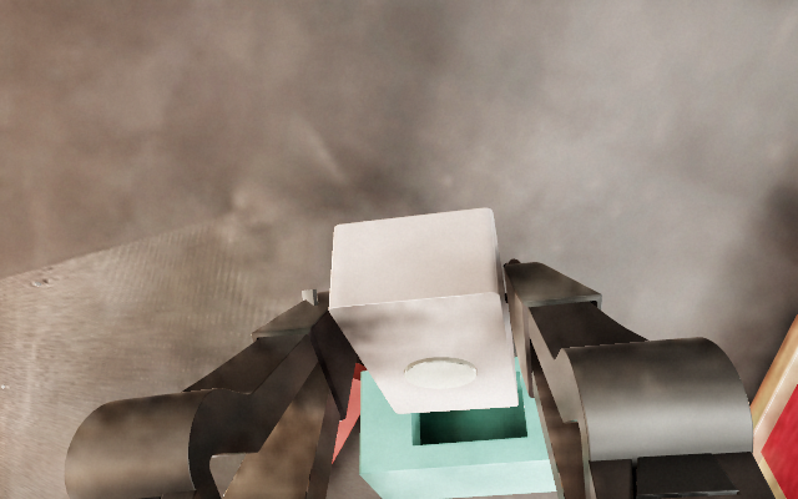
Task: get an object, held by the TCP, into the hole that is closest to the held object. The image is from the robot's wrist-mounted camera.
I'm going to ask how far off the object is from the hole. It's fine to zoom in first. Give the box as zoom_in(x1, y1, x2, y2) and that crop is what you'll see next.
zoom_in(340, 160, 650, 470)
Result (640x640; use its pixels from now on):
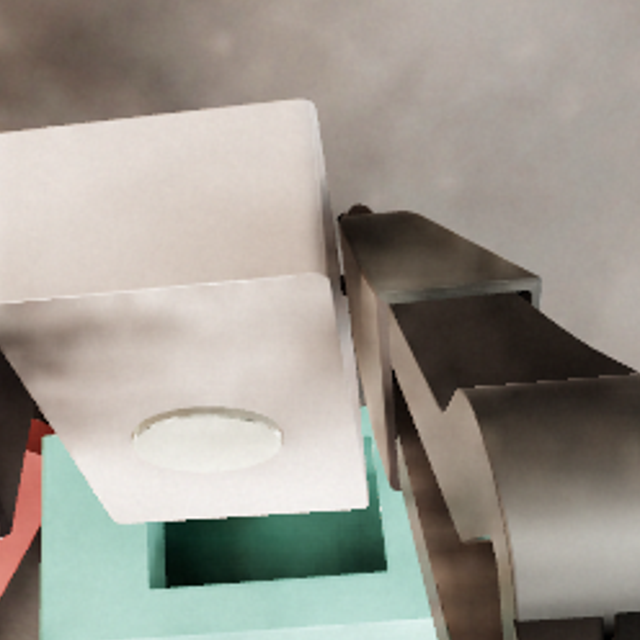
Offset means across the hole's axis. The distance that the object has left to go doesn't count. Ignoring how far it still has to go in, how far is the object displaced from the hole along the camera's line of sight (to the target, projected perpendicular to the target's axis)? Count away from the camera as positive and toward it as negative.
+2.2 mm
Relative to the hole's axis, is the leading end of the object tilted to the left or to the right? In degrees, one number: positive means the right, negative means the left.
1
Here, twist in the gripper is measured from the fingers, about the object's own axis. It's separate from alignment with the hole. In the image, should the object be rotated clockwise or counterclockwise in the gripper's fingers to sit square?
counterclockwise
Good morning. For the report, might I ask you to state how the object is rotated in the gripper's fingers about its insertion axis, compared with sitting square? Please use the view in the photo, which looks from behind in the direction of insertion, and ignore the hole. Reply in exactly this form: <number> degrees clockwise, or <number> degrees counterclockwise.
2 degrees clockwise
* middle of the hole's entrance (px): (261, 511)
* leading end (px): (237, 445)
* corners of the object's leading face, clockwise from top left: (116, 387), (356, 368), (369, 508), (115, 524)
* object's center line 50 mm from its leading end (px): (176, 282)
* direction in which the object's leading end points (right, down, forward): [0.20, 0.52, 0.83]
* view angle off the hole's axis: 20°
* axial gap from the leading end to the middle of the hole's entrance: 22.1 mm
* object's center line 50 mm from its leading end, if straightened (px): (181, 277)
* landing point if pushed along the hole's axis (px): (255, 498)
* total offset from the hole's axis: 2.2 mm
